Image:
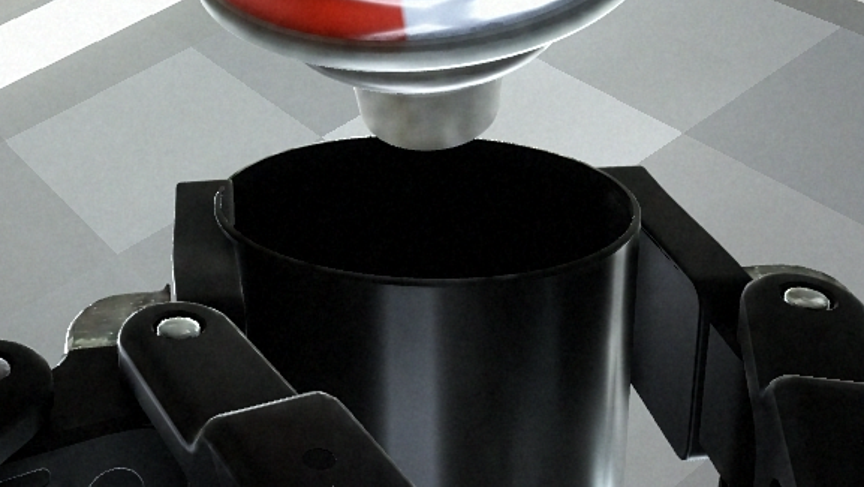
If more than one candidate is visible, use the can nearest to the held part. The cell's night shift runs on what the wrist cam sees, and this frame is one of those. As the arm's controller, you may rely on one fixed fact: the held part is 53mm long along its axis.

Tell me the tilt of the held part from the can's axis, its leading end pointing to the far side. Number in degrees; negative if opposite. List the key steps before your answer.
Leading end at (421,195)
30 mm back along its center line: (420,409)
If it were straight, that would be at (435,358)
The difference has a component of 60.5 px to the near side
At about 5.75 px/mm, that's 60.5 / 5.75 = 10.5 mm
Its back end leans asin(10.5 / 30) = 20° that way, so its leading end points to the far side
Answer: 20
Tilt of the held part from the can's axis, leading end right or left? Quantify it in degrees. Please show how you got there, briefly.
Leading end at (421,195)
30 mm back along its center line: (420,409)
If it were straight, that would be at (435,358)
The difference has a component of 18.6 px left
At about 7.43 px/mm, that's 18.6 / 7.43 = 2.5 mm
Its back end leans asin(2.5 / 30) = 5° that way, so its leading end points right
Answer: right, 5°
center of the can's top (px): (430,111)
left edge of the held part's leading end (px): (215,192)
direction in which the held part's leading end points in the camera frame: [-0.03, -0.97, -0.23]
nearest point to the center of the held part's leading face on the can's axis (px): (436,192)
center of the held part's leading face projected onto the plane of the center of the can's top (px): (414,113)
